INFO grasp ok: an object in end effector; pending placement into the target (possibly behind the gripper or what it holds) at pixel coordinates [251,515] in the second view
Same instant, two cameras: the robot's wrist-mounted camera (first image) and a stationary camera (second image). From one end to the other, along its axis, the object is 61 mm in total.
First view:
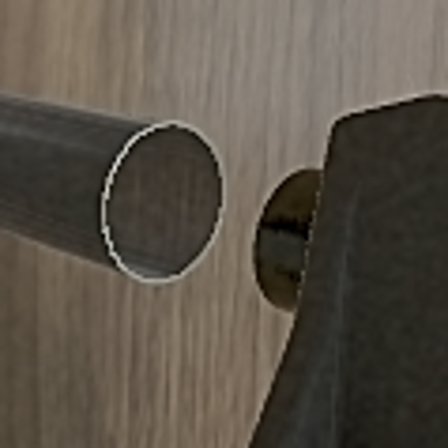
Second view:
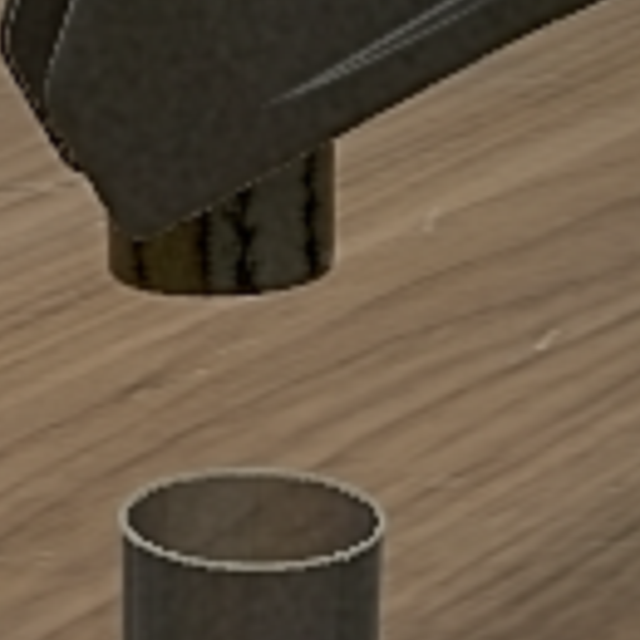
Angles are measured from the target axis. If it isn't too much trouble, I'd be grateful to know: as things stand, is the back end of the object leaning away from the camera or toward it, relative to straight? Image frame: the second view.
Away
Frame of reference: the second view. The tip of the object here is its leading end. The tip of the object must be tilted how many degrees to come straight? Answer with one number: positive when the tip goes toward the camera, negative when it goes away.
-2.8°
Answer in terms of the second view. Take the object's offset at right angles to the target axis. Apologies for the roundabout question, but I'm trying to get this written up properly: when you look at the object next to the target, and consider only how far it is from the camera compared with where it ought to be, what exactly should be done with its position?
Move it closer to the camera
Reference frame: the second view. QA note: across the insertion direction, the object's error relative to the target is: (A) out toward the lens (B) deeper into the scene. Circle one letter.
B
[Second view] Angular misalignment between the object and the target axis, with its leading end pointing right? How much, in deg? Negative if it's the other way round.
2.0
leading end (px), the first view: (299, 239)
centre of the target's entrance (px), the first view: (167, 203)
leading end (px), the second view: (220, 270)
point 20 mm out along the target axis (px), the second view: (257, 245)
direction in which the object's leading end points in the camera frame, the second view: [0.06, 0.94, 0.34]
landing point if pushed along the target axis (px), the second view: (217, 497)
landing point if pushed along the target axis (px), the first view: (192, 212)
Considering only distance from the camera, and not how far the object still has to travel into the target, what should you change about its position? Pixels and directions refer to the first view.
Move it closer to the camera
